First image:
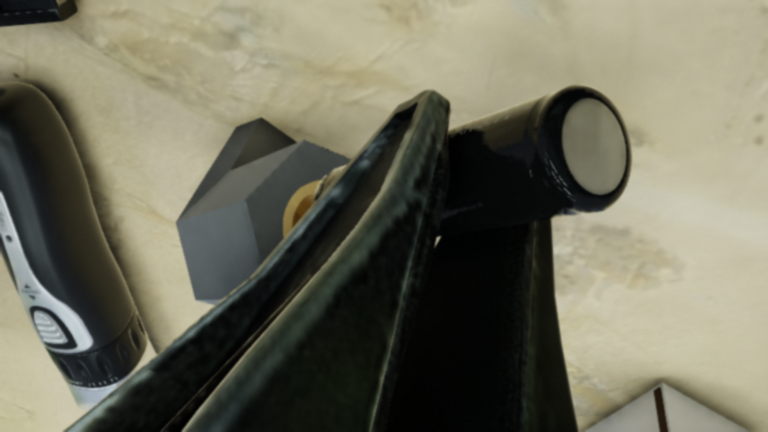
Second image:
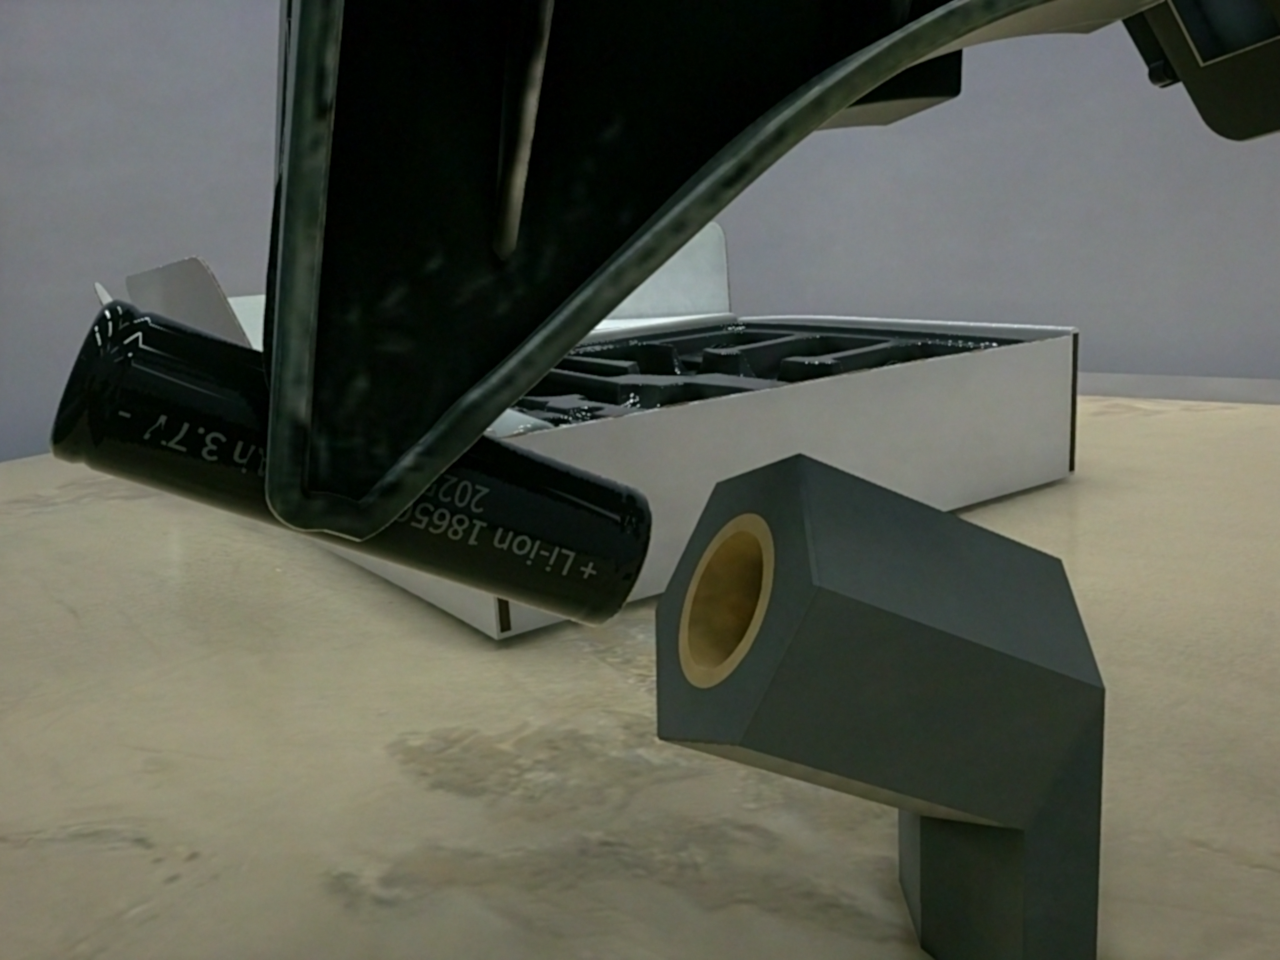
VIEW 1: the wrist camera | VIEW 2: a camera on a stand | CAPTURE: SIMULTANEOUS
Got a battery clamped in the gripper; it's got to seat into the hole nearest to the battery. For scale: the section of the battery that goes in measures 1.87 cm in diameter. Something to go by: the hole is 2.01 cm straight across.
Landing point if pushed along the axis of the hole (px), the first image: (306, 218)
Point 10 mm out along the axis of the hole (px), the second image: (661, 577)
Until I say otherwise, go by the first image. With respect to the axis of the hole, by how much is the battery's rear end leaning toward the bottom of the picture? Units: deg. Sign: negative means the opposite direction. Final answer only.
0
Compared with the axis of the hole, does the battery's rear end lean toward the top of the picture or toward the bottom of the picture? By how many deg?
0 degrees
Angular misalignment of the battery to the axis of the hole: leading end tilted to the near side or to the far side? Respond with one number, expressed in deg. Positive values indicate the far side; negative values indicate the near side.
1
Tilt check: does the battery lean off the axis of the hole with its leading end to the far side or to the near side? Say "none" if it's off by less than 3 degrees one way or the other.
none
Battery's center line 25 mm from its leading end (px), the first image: (415, 192)
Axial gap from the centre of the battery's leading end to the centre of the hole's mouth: 18.4 mm
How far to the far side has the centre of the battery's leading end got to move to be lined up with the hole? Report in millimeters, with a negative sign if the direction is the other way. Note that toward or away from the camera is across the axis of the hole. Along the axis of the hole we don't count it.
5.4
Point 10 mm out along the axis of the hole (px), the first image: (350, 226)
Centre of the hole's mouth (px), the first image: (328, 230)
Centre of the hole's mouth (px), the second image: (723, 599)
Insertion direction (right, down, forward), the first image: [-0.58, 0.11, 0.81]
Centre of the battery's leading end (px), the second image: (624, 560)
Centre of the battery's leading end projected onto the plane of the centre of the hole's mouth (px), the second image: (746, 602)
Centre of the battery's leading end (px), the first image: (346, 208)
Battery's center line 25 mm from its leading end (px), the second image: (442, 496)
